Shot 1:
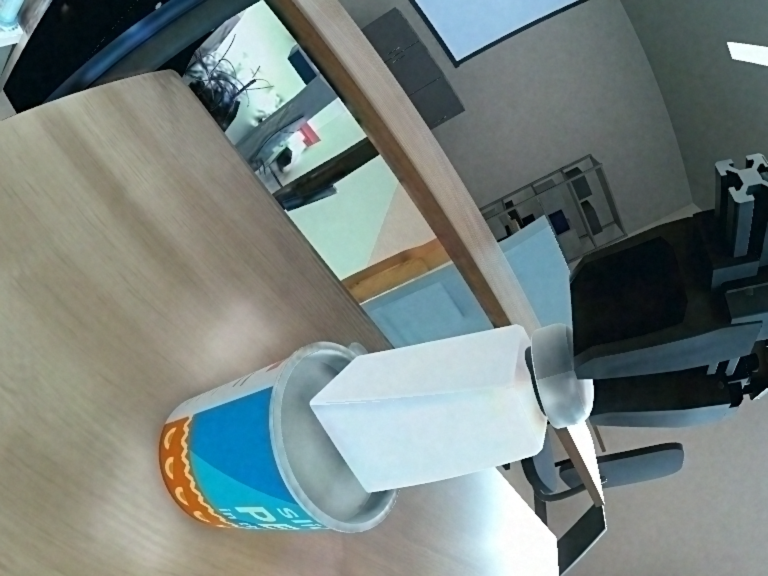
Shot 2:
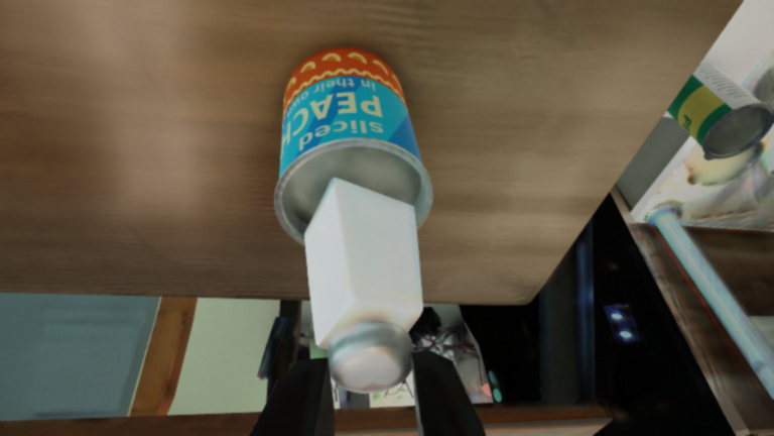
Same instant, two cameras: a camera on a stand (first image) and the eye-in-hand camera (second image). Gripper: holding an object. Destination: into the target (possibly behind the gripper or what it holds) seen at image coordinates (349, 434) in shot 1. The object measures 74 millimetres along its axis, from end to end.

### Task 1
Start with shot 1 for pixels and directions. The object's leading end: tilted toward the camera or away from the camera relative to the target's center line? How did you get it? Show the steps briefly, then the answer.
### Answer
Leading end at (361, 420)
50 mm back along its center line: (504, 392)
If it were straight, that would be at (502, 376)
The difference has a component of 2.8 px toward the camera
At about 0.89 px/mm, that's 2.8 / 0.89 = 3.1 mm
Its tail end leans asin(3.1 / 50) = 4° that way, so its leading end points away from the camera
Answer: away

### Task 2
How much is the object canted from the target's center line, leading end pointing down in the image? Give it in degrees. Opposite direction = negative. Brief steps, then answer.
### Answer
Leading end at (361, 420)
50 mm back along its center line: (504, 392)
If it were straight, that would be at (502, 376)
The difference has a component of 15.8 px down in the image
At about 3.57 px/mm, that's 15.8 / 3.57 = 4.4 mm
Its tail end leans asin(4.4 / 50) = 5° that way, so its leading end points up in the image
Answer: -5

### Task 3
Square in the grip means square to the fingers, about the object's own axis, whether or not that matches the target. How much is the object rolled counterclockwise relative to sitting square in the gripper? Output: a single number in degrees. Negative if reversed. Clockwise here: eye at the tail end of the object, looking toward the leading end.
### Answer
-33

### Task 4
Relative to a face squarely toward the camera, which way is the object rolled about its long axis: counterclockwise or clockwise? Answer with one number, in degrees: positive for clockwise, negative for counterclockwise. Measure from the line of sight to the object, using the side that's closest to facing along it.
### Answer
-32

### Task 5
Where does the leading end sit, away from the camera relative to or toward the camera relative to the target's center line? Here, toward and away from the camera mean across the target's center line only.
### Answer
away

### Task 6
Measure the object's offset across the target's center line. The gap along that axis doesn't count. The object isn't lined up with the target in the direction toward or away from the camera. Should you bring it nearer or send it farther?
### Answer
Nearer

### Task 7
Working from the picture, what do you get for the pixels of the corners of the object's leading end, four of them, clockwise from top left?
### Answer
(356, 350), (403, 432), (366, 494), (306, 403)

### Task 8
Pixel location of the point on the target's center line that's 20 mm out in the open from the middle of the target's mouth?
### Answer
(398, 421)

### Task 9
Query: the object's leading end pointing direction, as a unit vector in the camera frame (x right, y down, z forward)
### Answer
[-0.80, 0.32, 0.50]

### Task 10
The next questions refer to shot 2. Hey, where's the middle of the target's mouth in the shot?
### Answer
(355, 205)

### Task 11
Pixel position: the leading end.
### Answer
(357, 220)

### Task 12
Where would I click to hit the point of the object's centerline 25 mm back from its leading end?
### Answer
(362, 261)

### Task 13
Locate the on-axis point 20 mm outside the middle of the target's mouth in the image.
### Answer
(358, 240)

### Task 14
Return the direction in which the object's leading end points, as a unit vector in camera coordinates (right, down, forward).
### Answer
[-0.12, -0.63, 0.77]

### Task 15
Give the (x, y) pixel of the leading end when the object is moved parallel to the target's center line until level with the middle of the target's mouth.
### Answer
(356, 211)

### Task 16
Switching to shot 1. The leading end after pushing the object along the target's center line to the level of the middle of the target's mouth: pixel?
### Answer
(349, 424)

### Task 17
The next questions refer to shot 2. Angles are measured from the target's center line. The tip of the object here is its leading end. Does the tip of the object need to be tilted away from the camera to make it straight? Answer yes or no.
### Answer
no

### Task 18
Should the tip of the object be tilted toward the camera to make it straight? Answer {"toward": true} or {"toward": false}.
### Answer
{"toward": true}
